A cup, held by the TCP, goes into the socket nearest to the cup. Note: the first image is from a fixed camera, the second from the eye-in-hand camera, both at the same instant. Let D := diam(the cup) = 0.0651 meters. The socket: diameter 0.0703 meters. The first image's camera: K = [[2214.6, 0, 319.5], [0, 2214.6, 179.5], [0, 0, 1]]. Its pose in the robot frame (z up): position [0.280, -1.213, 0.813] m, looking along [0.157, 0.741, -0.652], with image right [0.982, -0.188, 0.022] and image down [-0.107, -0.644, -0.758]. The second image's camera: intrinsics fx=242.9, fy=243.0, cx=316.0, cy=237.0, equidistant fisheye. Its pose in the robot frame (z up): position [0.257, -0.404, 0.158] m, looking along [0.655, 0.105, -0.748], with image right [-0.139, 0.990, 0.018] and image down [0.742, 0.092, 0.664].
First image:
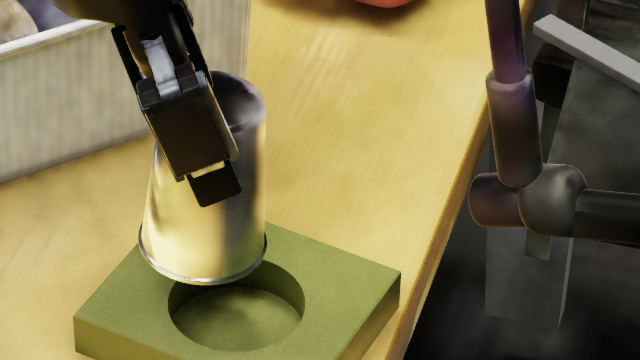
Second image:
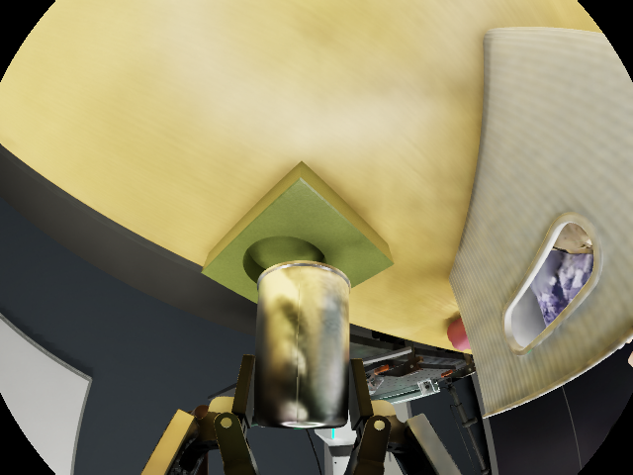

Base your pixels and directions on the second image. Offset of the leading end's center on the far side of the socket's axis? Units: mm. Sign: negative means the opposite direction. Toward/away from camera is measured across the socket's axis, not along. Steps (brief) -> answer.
The second image: leading end at (303, 289), socket at (284, 268)
The first image: leading end at (202, 241), socket at (236, 302)
Let g be the gap along the axis, d the offset away from the second image's camera, and s the offset to the right in the second image
s ≈ 15.3 mm
In the second image it looks 13.7 mm out along the axis: 0.76 g + 0.65 d - 0.03 s = 13.7
In the first image it looks -17.1 mm across the axis (right is positive): 0.98 d - 0.19 s = -17.1
Solving: g = 31.0 mm, d = -14.5 mm
So: -14.5
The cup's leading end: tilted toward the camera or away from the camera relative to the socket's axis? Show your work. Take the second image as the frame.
Leading end at (303, 289)
50 mm back along its center line: (302, 359)
If it were straight, that would be at (302, 357)
The difference has a component of 2.2 px away from the camera
At about 0.56 px/mm, that's 2.2 / 0.56 = 3.9 mm
Its rear end leans asin(3.9 / 50) = 4° that way, so its leading end points toward the camera
So: toward
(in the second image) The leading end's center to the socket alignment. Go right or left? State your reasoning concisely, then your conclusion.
Leading end at (303, 289), socket at (284, 268)
Gap along the axis ≈ 31.3 mm
Pushed straight in, it lands at (304, 257)
Its miss has a component of 19.0 px right
Scale that way ≈ 1.25 px/mm
Offset = 19.0 / 1.25 = 15.2 mm
So: left
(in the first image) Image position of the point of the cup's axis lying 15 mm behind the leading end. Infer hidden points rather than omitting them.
(204, 219)
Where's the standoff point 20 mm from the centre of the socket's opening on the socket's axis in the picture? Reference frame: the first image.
(236, 274)
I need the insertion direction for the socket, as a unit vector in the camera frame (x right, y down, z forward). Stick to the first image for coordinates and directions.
[-0.02, 0.76, 0.65]
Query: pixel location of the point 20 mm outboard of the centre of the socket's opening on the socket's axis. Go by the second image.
(282, 287)
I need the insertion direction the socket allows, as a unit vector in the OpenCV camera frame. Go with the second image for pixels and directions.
[-0.02, -0.66, 0.75]
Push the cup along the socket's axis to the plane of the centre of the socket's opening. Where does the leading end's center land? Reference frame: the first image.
(203, 286)
